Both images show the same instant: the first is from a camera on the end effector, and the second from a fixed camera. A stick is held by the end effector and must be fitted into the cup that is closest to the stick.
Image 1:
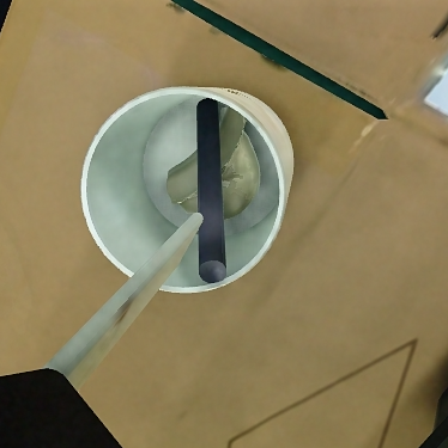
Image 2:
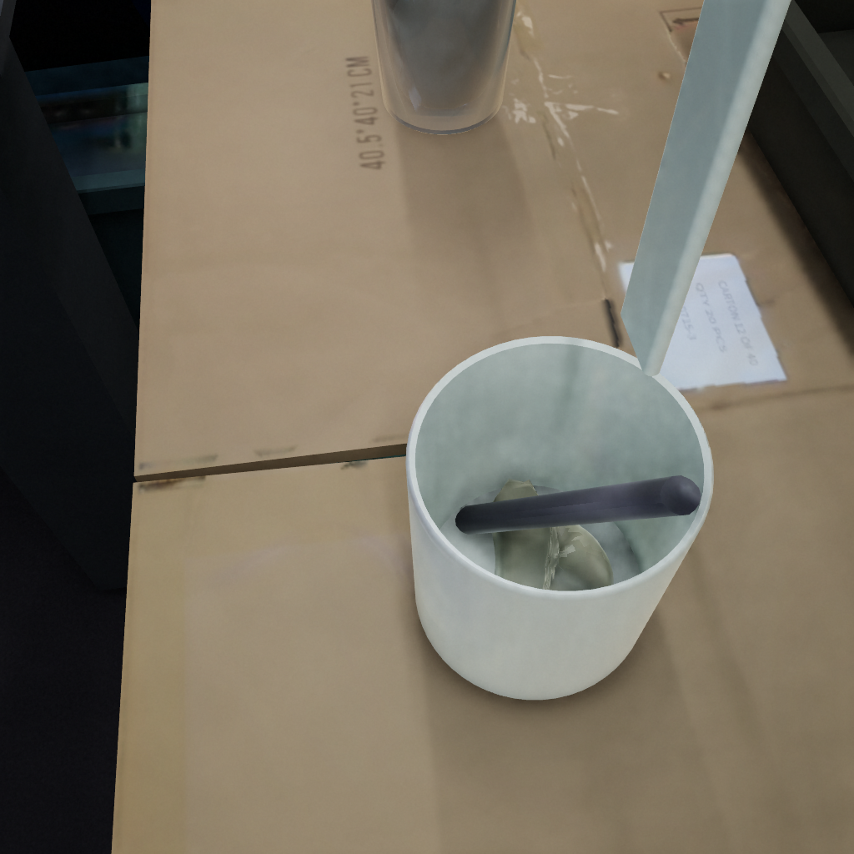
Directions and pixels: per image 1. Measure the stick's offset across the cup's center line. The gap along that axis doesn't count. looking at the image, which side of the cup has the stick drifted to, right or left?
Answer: right

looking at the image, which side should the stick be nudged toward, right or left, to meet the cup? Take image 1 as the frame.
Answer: left

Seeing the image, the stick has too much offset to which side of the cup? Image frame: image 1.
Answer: The right

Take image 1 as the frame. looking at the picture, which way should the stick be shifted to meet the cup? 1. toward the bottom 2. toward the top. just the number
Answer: 2
